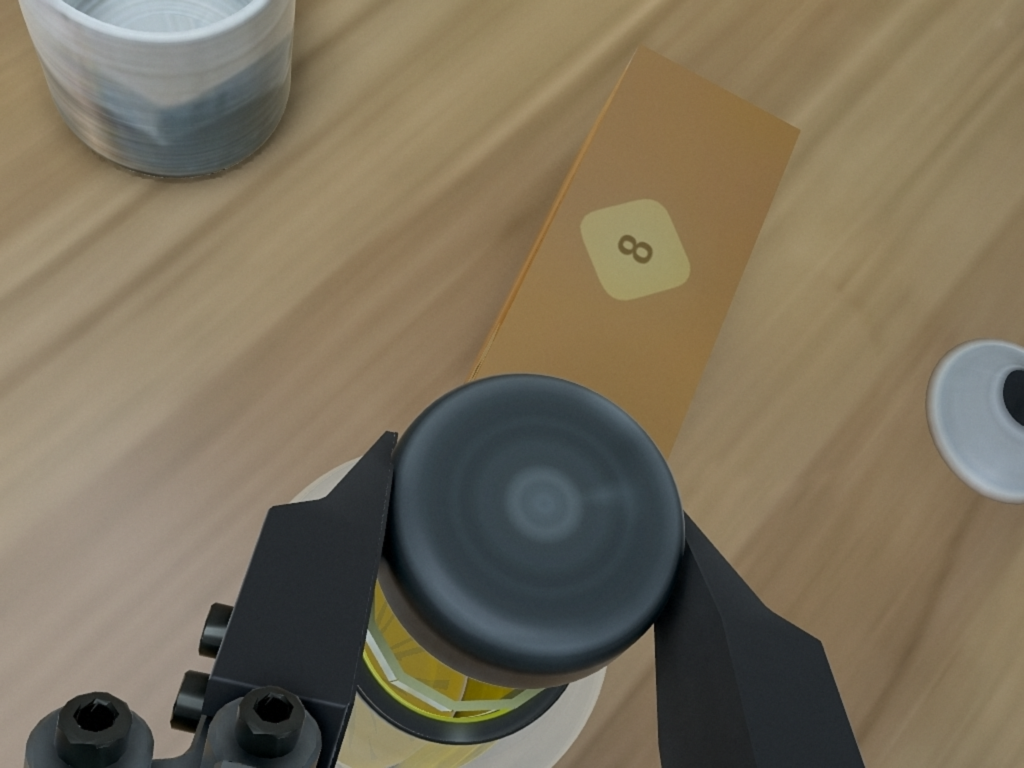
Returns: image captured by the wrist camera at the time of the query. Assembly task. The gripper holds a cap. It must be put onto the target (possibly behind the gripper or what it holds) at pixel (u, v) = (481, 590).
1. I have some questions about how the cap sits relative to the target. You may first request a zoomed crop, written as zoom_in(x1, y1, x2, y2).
zoom_in(220, 248, 740, 768)
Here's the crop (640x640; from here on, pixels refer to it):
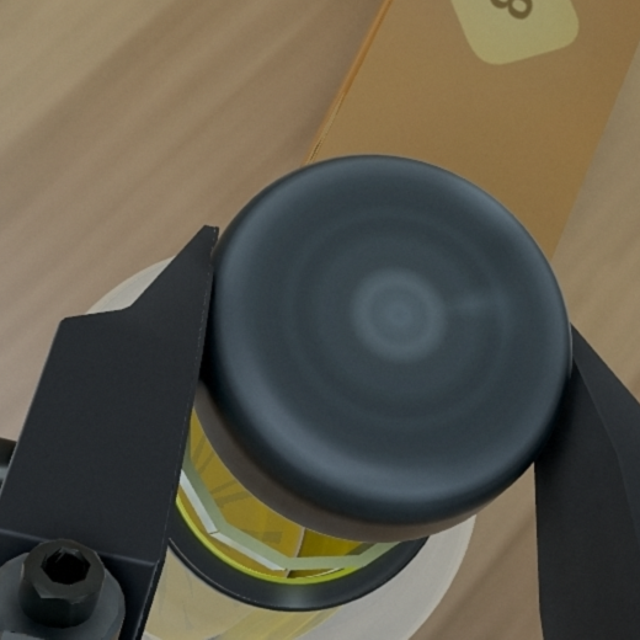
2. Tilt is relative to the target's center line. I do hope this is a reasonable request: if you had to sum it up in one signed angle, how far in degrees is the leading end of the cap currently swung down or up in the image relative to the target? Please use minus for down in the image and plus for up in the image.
-10°
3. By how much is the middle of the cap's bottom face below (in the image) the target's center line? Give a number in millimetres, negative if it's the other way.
-5
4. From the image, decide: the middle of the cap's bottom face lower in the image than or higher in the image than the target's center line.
Higher
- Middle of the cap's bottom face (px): x=368, y=356
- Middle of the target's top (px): x=321, y=421
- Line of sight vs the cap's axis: 23°
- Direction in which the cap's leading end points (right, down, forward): [-0.23, 0.44, 0.87]
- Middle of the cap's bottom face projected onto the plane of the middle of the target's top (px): x=337, y=377
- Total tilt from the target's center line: 10°
